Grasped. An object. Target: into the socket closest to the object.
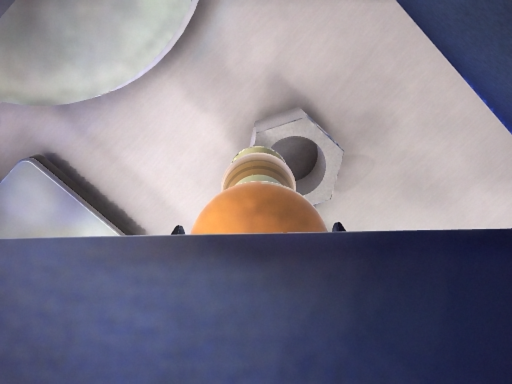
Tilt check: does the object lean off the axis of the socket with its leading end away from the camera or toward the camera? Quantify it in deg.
toward, 1°

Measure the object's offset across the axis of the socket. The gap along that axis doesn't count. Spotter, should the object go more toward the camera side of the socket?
No

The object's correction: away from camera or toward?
Away from the camera.

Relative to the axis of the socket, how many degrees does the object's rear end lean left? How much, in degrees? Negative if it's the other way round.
1
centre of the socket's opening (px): (294,167)
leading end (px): (258,175)
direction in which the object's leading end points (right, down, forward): [0.00, -0.33, 0.94]
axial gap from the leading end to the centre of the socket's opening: 21.7 mm
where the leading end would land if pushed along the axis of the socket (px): (257,164)
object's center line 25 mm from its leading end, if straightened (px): (259,191)
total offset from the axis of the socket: 20.5 mm
